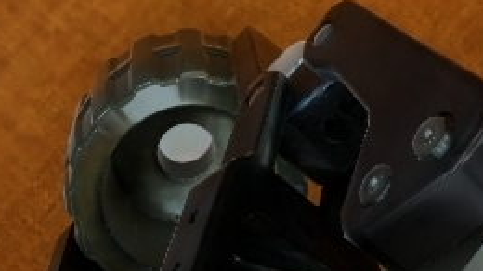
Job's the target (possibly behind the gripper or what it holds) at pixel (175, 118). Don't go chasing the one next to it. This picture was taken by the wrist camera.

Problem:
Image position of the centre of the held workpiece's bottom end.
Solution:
[184, 134]
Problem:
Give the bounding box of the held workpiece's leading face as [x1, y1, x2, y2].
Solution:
[72, 27, 292, 238]
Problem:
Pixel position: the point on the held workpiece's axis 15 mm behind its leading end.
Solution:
[187, 160]
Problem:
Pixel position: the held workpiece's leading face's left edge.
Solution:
[74, 118]
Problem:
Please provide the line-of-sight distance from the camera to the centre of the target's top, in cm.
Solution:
21.3 cm
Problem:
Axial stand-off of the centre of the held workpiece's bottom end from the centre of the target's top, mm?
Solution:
5.5 mm
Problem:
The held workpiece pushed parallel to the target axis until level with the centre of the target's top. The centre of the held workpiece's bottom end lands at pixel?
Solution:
[186, 127]
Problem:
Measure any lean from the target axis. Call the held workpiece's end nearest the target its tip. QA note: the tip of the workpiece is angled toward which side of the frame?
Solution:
Left
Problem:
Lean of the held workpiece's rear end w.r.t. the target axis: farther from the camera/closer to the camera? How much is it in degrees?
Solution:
4° farther
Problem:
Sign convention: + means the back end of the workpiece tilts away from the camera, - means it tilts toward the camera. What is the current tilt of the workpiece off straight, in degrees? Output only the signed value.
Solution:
+4
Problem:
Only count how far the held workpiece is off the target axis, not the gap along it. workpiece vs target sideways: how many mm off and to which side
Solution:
3.6 mm, right
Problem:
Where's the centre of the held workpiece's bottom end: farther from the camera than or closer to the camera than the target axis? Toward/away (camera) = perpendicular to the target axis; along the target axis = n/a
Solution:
farther
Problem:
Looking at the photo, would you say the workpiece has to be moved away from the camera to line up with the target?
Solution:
No
